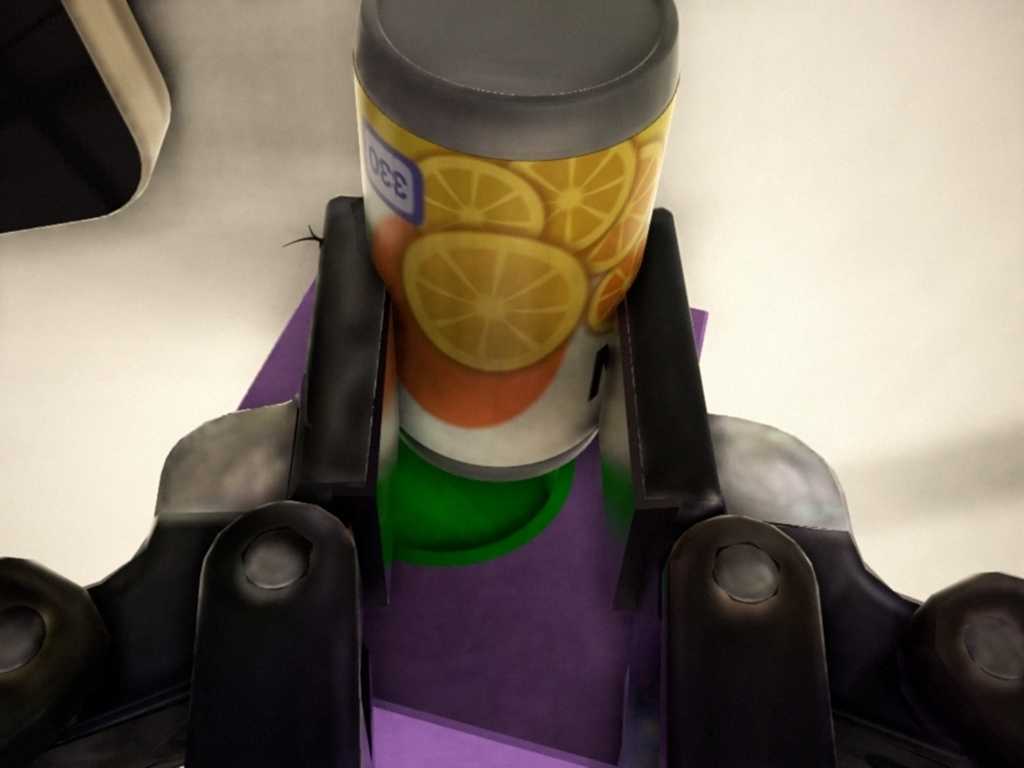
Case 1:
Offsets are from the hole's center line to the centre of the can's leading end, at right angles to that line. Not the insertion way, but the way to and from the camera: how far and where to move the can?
3.8 mm closer to the camera
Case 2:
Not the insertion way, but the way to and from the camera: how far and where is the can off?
3.8 mm too far from the camera
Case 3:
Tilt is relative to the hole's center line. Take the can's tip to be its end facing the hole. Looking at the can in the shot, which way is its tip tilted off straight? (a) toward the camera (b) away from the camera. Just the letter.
b
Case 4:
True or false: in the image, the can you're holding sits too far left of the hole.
False
